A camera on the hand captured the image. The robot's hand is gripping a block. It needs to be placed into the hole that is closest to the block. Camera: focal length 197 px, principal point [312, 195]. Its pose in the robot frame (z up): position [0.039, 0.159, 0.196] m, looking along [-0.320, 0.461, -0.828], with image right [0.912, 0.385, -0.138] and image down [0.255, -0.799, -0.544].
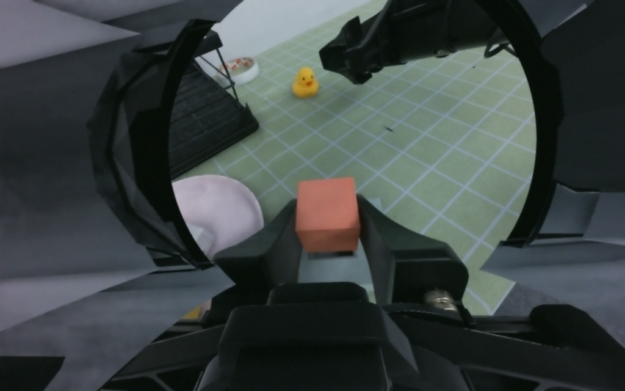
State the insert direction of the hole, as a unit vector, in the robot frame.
[0.00, 0.00, -1.00]

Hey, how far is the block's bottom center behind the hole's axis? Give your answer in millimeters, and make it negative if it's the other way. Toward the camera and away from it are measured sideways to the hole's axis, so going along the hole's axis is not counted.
-5.0

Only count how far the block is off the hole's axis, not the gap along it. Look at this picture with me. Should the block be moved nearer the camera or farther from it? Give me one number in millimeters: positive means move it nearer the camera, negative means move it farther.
-5.0 mm

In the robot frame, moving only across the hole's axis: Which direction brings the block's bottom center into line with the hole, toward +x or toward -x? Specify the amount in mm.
2.5 mm -x

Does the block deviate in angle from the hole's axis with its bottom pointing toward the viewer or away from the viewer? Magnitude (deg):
2° toward

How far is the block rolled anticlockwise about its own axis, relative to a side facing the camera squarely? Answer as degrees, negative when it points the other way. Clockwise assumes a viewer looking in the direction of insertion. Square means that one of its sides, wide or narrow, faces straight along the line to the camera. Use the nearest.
-5

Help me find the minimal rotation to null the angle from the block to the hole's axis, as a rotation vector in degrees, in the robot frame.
[2, 1, 0]

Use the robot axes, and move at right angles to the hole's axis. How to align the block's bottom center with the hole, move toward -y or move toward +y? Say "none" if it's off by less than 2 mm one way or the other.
+y

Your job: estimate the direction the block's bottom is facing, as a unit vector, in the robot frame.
[0.01, -0.03, -1.00]
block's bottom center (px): [330, 228]
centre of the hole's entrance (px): [331, 235]
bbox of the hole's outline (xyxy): [310, 215, 354, 257]
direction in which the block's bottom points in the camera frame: [0.14, 0.57, 0.81]
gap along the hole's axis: 27.6 mm
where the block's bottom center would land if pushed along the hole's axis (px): [332, 241]
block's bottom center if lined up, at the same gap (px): [328, 221]
